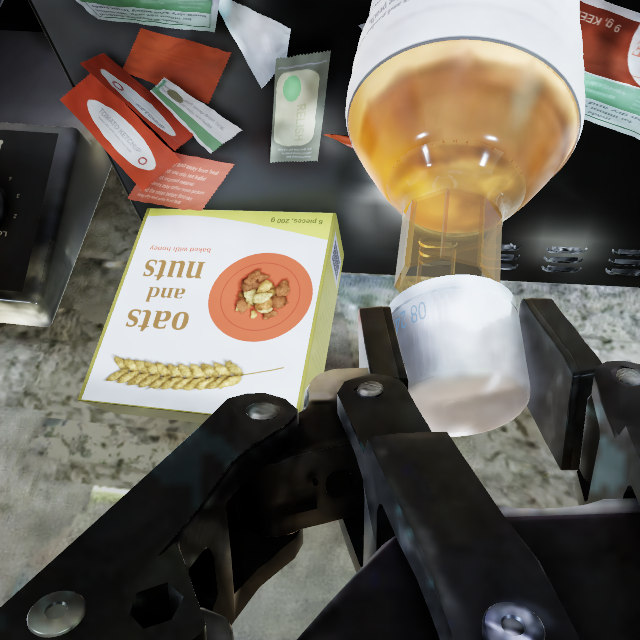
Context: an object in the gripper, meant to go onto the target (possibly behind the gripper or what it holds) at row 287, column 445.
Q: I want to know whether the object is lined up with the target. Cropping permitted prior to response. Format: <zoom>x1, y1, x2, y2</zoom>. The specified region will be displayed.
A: <zoom>320, 160, 570, 410</zoom>
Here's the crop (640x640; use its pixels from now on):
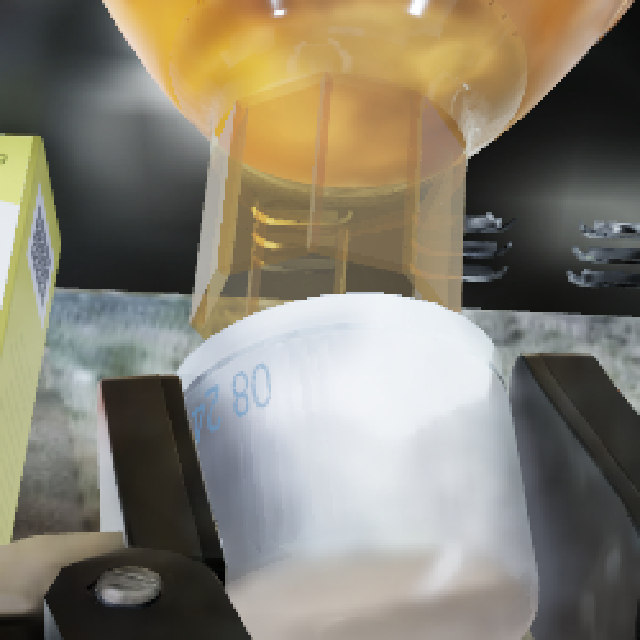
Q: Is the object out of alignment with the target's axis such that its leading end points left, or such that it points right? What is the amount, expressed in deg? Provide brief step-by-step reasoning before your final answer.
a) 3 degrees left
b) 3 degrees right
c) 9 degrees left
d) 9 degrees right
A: Leading end at [332, 399]
20 mm back along its center line: [357, 588]
If it were straight, that would be at [320, 595]
The difference has a component of 36.2 px right
At about 11.9 px/mm, that's 36.2 / 11.9 = 3.0 mm
Its back end leans asin(3.0 / 20) = 9° that way, so its leading end points left
Answer: c
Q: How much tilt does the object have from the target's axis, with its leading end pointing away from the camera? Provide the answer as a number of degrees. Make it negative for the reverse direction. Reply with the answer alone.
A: 4
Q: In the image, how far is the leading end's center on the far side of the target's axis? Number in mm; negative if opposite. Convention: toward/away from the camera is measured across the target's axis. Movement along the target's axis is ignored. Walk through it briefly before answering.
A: Leading end at [332, 399], target at [322, 326]
Gap along the axis ≈ 10.7 mm
Pushed straight on, it lands at [337, 303]
Its miss has a component of 23.3 px closer to the camera
Scale that way ≈ 6.02 px/mm
Offset = 23.3 / 6.02 = 3.9 mm
Answer: -3.9
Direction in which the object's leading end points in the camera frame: [-0.01, -0.81, 0.59]
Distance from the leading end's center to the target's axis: 4.1 mm
